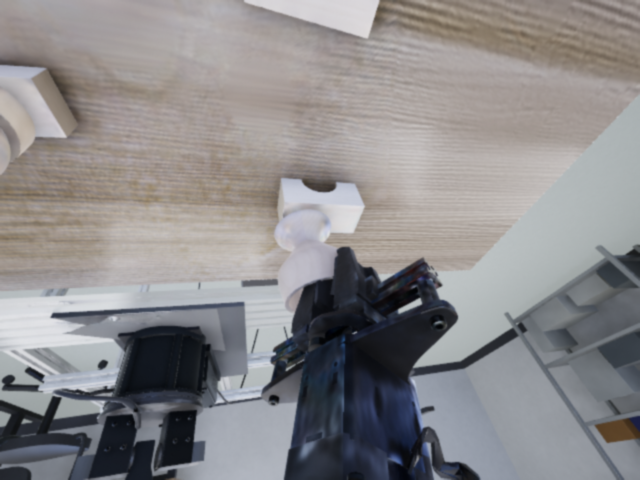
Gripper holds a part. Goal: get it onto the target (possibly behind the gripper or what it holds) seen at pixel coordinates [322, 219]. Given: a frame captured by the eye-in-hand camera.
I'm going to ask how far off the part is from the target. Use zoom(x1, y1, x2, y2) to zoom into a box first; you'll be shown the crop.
zoom(190, 150, 380, 340)
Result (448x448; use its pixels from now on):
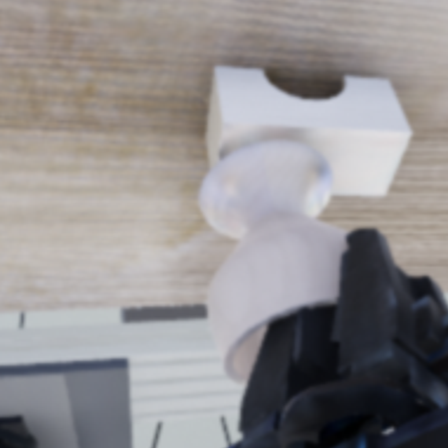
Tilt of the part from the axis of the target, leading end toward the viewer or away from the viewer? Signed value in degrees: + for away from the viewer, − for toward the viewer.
-3.4
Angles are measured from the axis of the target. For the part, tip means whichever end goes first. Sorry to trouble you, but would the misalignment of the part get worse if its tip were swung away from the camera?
No
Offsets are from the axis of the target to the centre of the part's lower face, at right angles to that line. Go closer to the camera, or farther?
Closer.
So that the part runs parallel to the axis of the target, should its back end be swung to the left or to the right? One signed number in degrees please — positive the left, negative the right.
4.0
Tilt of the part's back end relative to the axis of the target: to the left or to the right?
right
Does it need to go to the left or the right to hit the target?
right
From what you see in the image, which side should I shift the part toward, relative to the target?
The right
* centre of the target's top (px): [311, 163]
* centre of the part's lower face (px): [266, 187]
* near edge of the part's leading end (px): [253, 140]
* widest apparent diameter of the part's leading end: 135 px
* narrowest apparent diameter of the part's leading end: 88 px
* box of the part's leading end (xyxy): [198, 137, 331, 230]
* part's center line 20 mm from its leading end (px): [279, 235]
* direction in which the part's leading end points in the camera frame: [-0.25, -0.75, 0.61]
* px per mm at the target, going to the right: 3.1
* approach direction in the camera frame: [-0.17, -0.73, 0.66]
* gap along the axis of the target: 3.9 mm
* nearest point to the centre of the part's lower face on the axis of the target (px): [313, 171]
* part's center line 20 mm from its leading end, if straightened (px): [274, 234]
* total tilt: 5.2°
